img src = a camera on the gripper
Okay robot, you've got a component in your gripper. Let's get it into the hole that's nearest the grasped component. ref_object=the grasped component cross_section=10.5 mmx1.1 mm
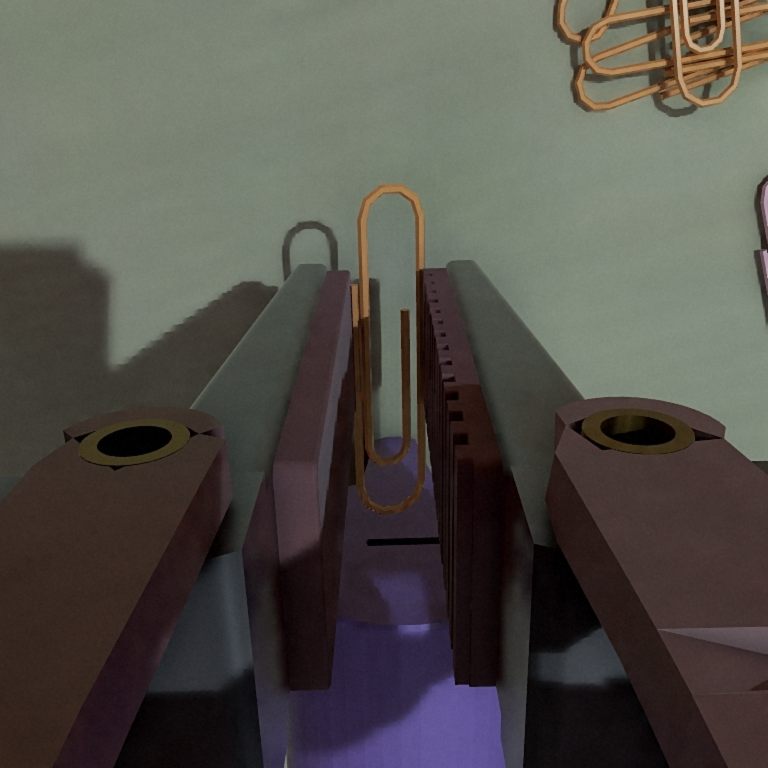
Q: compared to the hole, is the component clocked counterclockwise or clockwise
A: counterclockwise
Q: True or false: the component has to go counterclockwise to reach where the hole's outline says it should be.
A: False.
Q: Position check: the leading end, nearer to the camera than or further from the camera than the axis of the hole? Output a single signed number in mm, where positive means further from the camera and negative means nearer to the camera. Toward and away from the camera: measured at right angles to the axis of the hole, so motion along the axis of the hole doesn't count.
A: 0.3
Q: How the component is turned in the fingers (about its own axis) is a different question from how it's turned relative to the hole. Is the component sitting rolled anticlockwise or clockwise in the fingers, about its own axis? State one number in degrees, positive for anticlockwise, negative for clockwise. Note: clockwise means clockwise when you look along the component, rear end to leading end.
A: 15
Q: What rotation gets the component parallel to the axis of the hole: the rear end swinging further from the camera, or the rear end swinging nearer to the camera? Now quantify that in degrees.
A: nearer, 1 deg
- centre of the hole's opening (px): (403, 541)
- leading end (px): (392, 513)
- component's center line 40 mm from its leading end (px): (386, 240)
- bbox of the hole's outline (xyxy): [365, 537, 441, 546]
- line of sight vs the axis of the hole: 57 deg
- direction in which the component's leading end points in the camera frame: [0.02, 0.93, 0.36]
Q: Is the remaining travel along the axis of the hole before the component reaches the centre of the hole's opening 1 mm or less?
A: no
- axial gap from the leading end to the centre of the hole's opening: 4.7 mm
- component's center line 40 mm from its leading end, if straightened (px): (387, 241)
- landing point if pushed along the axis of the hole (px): (392, 540)
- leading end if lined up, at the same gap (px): (403, 514)
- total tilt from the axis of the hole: 1 deg
